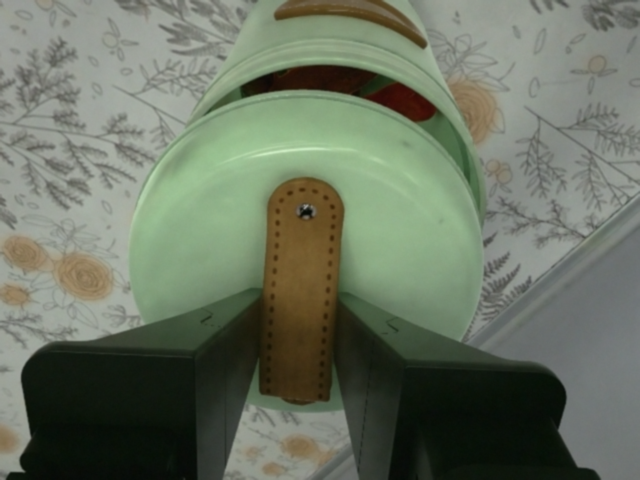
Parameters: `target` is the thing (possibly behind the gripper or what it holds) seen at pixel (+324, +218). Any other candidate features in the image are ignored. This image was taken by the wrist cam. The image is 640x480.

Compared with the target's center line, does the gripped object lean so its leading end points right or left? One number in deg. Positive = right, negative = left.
-1

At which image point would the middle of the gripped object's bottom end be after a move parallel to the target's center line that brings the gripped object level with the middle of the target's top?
[308, 245]

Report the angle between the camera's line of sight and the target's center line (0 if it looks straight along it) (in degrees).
30

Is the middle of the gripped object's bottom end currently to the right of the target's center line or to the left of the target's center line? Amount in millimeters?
4.7 mm left

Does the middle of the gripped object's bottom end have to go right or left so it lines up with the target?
Right

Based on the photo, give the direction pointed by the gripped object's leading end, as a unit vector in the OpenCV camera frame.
[0.02, -0.55, 0.83]

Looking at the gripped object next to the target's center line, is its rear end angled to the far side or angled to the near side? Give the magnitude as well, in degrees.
1° to the far side

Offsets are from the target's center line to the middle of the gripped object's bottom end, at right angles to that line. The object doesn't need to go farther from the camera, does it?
No, it doesn't.

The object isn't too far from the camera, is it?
Yes, it is.

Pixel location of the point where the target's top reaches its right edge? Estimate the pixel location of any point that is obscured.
[484, 230]

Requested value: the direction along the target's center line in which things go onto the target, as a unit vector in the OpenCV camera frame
[0.03, -0.54, 0.84]

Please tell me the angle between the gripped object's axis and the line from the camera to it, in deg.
35

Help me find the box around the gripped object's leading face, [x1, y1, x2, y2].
[135, 89, 479, 375]

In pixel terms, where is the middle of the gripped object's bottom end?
[307, 254]
